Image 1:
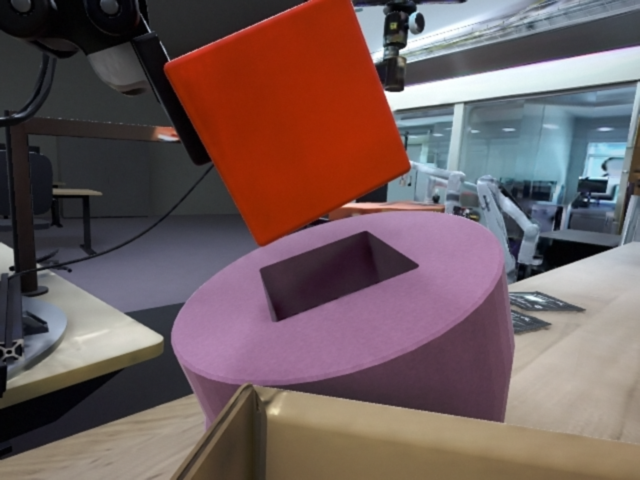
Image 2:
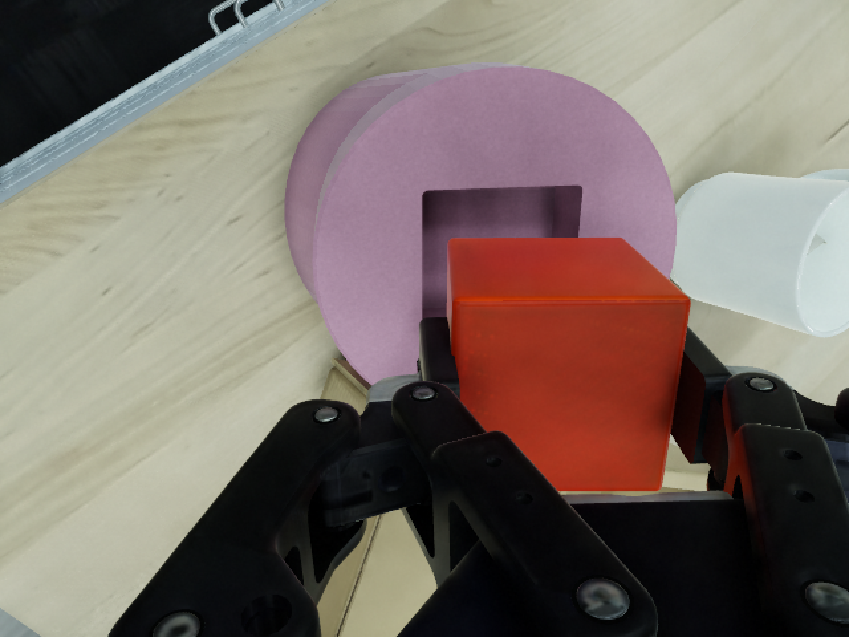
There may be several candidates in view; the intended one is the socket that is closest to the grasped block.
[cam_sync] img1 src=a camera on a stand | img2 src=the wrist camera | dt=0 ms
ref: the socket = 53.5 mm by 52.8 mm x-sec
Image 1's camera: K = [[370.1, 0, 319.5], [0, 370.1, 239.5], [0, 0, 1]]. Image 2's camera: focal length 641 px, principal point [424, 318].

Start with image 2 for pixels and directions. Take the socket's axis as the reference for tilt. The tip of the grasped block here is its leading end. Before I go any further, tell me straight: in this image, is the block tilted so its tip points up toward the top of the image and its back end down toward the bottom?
No
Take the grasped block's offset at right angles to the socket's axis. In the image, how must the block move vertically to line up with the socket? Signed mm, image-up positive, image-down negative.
+6.9 mm
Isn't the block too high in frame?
No
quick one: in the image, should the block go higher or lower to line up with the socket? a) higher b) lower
a
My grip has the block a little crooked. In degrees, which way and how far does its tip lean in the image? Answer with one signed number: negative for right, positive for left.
-8°
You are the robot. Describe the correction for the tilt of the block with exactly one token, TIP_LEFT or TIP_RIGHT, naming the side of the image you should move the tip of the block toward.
TIP_LEFT
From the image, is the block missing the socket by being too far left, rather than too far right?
No
